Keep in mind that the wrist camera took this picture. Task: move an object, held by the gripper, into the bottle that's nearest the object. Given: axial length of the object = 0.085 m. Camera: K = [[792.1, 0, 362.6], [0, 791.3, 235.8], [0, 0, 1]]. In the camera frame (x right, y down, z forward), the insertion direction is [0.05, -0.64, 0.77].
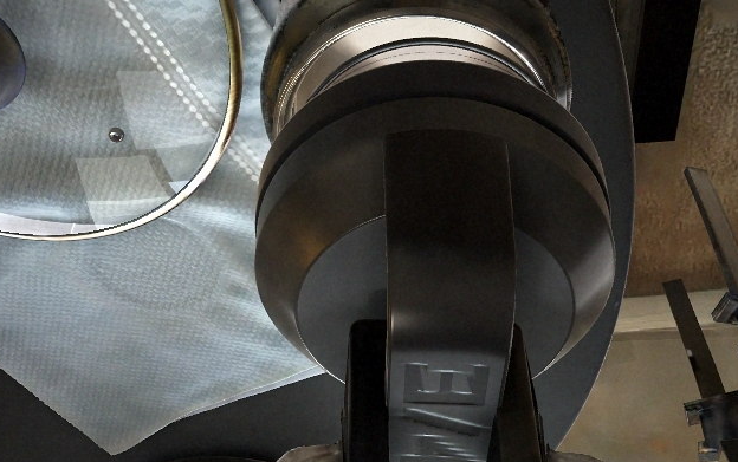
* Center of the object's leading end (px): [426, 157]
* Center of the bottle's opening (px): [414, 145]
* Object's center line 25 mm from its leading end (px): [429, 221]
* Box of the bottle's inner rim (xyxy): [283, 21, 551, 246]
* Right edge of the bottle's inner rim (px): [552, 141]
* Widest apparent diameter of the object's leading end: 270 px
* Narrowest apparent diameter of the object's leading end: 218 px
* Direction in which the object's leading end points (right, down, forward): [0.04, -0.66, 0.75]
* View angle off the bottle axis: 33°
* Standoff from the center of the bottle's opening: 6.2 mm
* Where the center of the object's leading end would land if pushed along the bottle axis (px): [426, 143]
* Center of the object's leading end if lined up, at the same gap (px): [414, 158]

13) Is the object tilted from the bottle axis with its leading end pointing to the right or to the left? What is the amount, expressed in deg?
0°

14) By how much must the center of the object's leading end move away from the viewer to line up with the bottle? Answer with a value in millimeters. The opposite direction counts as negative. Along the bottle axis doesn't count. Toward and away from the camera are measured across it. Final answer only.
0.4

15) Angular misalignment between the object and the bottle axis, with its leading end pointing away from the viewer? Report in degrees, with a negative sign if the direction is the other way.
-1

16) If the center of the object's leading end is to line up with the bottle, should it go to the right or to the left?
Left
